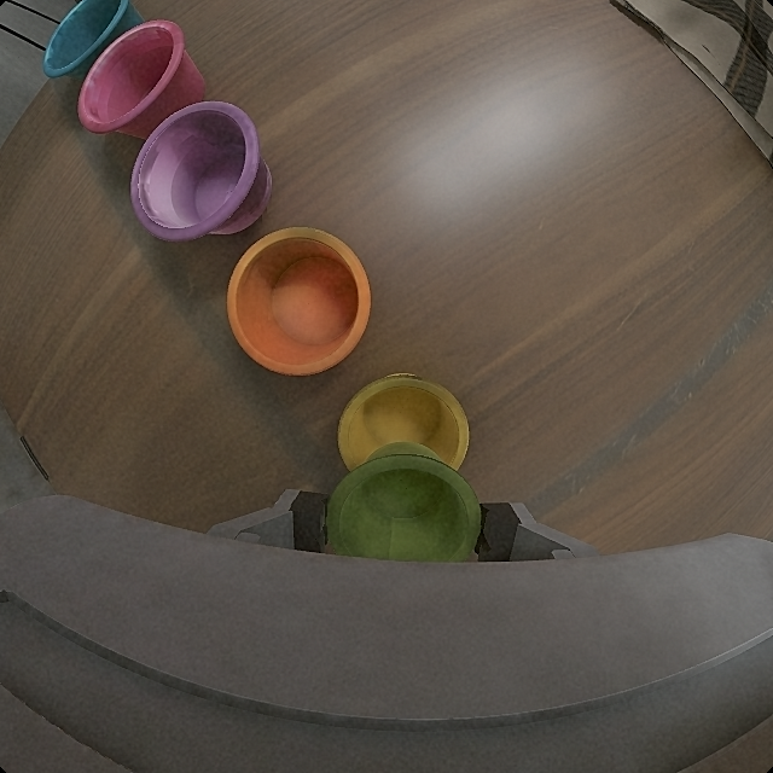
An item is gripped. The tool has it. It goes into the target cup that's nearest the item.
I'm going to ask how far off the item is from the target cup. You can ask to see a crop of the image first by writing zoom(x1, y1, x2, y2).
zoom(260, 350, 510, 600)
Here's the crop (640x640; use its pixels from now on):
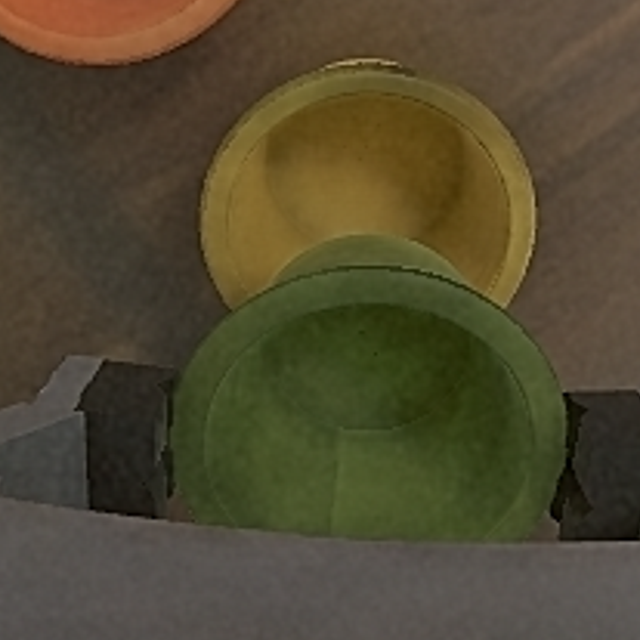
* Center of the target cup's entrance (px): [368, 233]
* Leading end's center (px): [368, 339]
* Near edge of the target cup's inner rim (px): [362, 93]
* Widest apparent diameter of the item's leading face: 228 px
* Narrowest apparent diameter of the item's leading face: 206 px
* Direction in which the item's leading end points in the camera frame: [0.04, -0.15, 0.99]
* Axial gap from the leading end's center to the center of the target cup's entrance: 9 mm
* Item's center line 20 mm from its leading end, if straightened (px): [370, 406]
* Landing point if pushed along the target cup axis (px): [367, 313]

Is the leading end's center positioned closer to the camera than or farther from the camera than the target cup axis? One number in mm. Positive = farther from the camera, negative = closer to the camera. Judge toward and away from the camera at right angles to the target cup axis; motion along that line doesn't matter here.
15

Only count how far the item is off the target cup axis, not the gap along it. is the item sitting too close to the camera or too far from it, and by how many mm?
too far from the camera, 15 mm

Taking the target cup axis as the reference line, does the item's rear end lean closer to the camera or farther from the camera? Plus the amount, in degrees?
5.5° closer

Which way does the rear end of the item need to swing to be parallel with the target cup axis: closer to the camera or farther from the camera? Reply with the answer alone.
Farther

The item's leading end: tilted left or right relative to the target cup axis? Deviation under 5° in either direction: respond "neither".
neither
